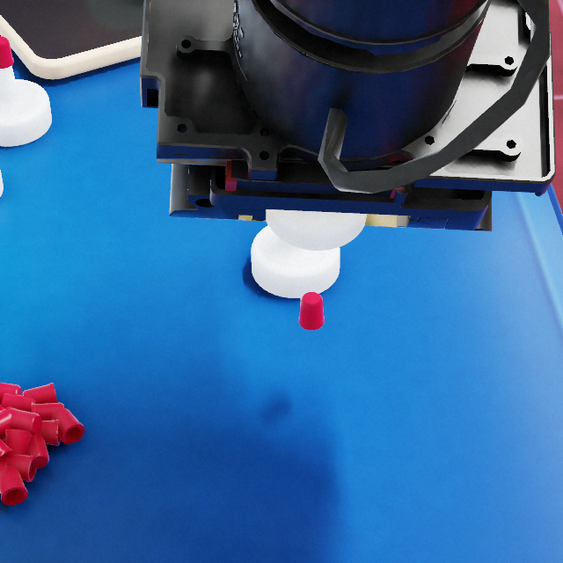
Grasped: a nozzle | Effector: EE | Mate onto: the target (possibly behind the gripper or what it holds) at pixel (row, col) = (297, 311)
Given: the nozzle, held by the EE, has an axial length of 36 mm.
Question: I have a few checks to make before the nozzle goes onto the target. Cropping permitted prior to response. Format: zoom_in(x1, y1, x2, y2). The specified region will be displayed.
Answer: zoom_in(190, 110, 400, 320)
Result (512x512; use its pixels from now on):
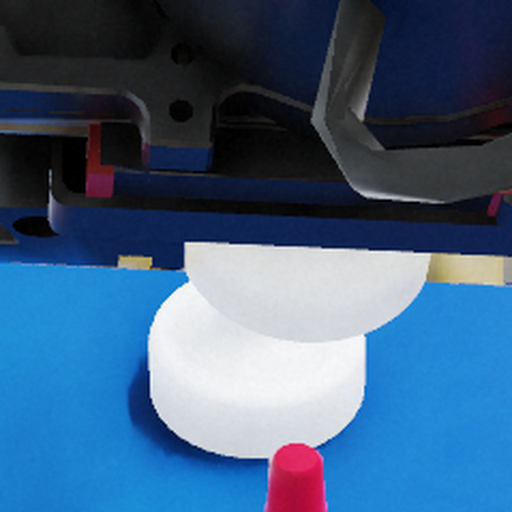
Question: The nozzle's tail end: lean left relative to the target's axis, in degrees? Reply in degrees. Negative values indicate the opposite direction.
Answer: -4.8
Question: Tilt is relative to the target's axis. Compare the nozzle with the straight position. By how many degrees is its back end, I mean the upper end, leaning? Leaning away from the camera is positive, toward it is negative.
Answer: -12.8°
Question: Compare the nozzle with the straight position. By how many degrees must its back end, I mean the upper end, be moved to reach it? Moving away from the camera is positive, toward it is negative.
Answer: +12.8°
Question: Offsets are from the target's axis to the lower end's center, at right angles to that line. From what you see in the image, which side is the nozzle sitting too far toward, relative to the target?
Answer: The right
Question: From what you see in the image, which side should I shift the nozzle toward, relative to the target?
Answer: The left
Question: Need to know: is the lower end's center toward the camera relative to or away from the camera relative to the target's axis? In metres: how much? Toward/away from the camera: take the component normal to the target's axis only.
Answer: 0.002 m toward
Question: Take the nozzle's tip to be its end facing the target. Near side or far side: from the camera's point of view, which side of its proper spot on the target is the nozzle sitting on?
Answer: Near side
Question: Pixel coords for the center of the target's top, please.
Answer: [296, 457]
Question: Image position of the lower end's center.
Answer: [304, 240]
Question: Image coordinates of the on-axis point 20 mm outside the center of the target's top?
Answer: [296, 342]
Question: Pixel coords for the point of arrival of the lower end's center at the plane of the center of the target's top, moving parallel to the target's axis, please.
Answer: [304, 467]
